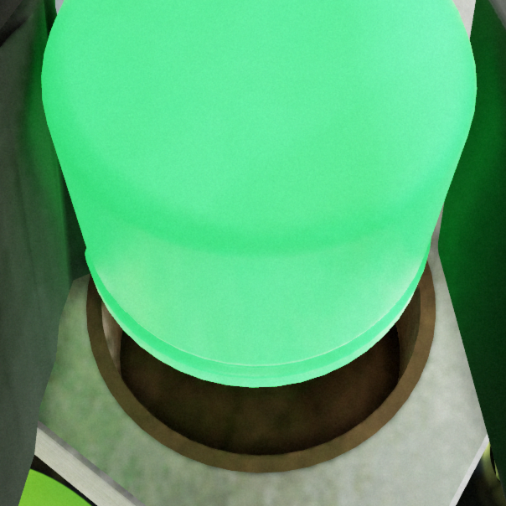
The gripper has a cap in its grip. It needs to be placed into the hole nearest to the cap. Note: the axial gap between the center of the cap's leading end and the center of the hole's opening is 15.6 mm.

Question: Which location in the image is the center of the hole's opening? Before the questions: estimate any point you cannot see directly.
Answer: [261, 290]
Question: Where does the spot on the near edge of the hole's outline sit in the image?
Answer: [259, 455]
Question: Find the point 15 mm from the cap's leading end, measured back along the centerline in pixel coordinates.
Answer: [258, 127]
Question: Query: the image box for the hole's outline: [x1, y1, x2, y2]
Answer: [101, 158, 420, 454]
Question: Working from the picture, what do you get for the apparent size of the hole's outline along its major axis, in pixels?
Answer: 319
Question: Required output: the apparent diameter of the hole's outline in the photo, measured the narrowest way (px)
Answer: 296
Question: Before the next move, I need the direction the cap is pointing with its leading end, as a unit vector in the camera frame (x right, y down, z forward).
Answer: [-0.02, 0.54, 0.84]
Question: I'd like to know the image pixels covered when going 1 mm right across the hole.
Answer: 9.6
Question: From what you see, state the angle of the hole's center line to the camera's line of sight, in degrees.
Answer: 24.6
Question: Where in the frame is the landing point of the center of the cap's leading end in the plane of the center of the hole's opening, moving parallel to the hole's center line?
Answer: [256, 291]
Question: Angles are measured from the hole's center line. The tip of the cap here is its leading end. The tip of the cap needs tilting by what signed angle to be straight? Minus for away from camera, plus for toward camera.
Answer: +3.1°
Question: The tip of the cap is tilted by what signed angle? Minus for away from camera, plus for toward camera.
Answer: -3.1°
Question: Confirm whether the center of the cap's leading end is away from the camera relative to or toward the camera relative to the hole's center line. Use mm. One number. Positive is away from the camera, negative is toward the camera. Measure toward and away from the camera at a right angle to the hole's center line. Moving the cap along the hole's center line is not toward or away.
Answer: 0
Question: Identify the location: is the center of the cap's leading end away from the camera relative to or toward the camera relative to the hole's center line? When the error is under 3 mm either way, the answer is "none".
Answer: none
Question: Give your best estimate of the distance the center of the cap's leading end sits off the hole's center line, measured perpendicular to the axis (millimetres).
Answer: 1
